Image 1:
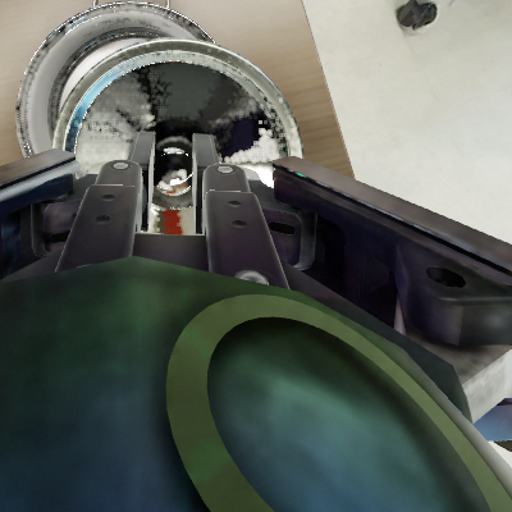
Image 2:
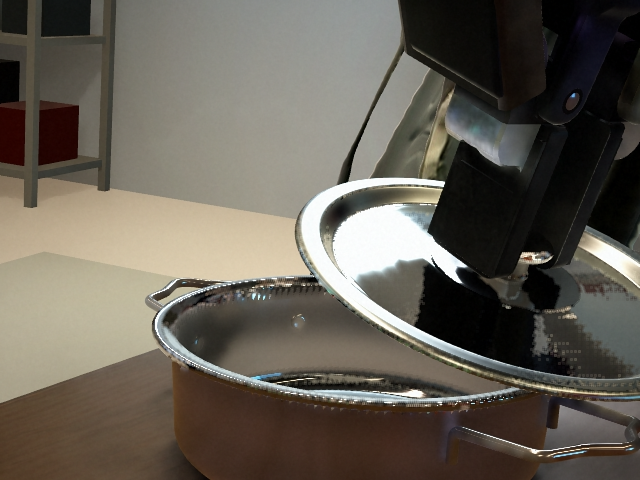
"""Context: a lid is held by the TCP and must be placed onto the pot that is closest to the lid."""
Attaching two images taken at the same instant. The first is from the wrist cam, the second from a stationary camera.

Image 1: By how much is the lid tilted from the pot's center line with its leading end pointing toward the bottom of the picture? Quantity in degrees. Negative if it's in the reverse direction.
-16
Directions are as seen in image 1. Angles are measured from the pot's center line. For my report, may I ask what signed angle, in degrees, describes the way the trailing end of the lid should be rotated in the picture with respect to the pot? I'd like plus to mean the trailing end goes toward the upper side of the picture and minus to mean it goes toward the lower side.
+16°
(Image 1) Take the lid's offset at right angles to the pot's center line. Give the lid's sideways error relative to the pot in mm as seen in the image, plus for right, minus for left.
+22 mm
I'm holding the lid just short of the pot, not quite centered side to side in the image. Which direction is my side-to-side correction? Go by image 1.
Leftward.
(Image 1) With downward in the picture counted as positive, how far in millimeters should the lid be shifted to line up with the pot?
-21 mm
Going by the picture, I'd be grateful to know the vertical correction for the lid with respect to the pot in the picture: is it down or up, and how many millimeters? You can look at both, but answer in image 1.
Up, 21 mm
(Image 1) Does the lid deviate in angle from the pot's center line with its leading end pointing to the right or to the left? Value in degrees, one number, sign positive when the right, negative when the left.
1
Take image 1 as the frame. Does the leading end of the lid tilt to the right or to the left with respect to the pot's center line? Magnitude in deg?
1 degree right
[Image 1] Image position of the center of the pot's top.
[125, 109]
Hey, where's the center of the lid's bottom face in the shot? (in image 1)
[174, 161]
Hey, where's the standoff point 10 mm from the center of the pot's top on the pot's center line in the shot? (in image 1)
[122, 108]
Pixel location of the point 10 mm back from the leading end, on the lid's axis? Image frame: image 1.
[173, 170]
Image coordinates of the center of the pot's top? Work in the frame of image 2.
[365, 329]
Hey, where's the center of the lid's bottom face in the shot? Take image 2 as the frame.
[500, 284]
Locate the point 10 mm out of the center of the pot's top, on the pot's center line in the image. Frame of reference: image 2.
[368, 288]
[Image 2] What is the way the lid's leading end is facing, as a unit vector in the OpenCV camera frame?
[-0.24, 0.88, 0.42]
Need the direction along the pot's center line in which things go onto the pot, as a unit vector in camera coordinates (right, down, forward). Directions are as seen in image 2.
[-0.06, 0.97, 0.22]
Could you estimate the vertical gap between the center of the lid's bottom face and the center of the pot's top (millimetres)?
13
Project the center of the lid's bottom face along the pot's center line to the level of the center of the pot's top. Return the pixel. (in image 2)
[495, 336]
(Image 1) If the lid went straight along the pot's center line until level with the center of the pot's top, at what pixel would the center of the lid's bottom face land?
[176, 159]
